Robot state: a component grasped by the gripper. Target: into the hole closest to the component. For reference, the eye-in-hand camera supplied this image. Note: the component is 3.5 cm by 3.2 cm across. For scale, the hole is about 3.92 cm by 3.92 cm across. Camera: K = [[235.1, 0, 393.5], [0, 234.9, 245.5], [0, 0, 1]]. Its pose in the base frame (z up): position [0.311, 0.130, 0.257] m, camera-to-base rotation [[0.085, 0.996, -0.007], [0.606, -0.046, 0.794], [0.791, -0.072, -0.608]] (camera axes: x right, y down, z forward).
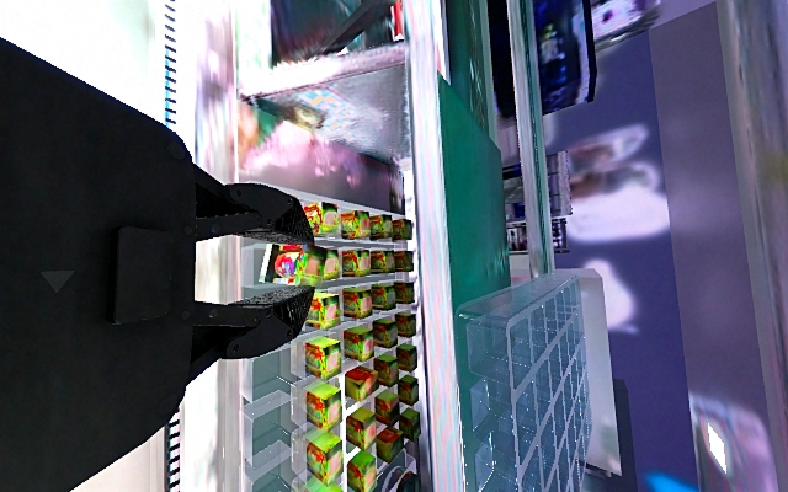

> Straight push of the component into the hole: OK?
Not yet. Turn the component 12 degrees counterclockwise, as seen from its rear end. Then push it straight in.

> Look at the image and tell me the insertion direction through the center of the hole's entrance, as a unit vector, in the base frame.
[0.00, 0.00, -1.00]

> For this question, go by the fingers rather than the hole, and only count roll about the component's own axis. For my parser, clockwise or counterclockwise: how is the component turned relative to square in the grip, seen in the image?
clockwise

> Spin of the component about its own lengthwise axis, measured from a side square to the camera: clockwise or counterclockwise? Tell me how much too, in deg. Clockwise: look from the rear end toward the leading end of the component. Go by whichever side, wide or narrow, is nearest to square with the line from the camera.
11 degrees clockwise

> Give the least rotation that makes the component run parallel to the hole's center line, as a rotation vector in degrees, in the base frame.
[2, -1, 0]
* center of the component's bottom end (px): (279, 266)
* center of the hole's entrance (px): (276, 265)
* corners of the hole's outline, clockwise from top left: (253, 242), (297, 244), (297, 285), (253, 290)
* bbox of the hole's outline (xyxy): [253, 242, 297, 290]
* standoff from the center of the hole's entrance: 0.0035 m
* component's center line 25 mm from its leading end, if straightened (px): (294, 265)
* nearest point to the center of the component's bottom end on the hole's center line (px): (278, 265)
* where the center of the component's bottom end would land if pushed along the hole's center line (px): (277, 266)
